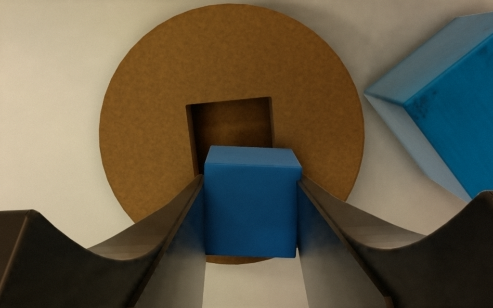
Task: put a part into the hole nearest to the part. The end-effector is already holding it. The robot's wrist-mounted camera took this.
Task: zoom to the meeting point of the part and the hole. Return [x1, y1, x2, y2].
[30, 8, 330, 308]
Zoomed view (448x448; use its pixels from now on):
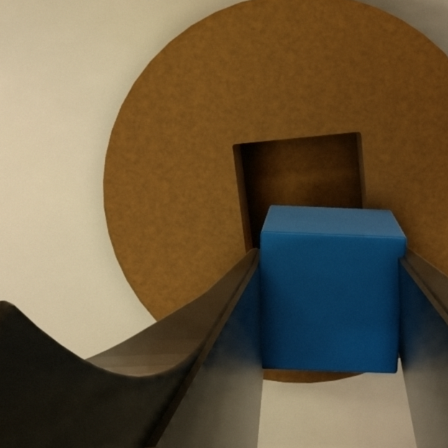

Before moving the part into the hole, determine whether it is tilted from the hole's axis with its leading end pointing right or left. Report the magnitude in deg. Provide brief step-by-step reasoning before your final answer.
Leading end at (327, 266)
20 mm back along its center line: (329, 291)
If it were straight, that would be at (330, 293)
The difference has a component of 1.2 px left
At about 4.64 px/mm, that's 1.2 / 4.64 = 0.3 mm
Its rear end leans asin(0.3 / 20) = 1° that way, so its leading end points right
=> Right, 1 degree

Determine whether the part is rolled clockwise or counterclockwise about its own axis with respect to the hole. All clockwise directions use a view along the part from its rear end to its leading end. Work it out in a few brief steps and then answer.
Across its leading end, its midline runs from (268, 263) to (387, 268)
Matched to the hole, that would run from (268, 271) to (387, 260)
So it's rolled about 8° clockwise
=> Clockwise

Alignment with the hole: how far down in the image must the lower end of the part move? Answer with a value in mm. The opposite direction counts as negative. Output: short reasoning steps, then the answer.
Leading end at (327, 266), hole at (303, 201)
Gap along the axis ≈ 0.6 mm
Pushed straight in, it lands at (327, 265)
Its miss has a component of 64.3 px down in the image
Scale that way ≈ 4.0 px/mm
Offset = 64.3 / 4.0 = 16.1 mm
=> -16.1

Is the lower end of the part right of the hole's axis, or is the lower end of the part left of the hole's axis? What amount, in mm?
Right, 5.9 mm

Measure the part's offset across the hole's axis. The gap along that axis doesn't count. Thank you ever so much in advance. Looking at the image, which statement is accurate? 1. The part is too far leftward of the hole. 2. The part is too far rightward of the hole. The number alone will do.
2

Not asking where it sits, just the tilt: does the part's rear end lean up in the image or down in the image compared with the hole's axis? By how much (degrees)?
Up, 1 degree

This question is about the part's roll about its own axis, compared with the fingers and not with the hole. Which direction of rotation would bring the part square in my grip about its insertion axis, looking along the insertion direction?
Counterclockwise

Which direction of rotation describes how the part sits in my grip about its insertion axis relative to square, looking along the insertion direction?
Clockwise
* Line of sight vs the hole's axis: 11 degrees
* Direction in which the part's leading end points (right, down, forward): [-0.01, -0.21, 0.98]
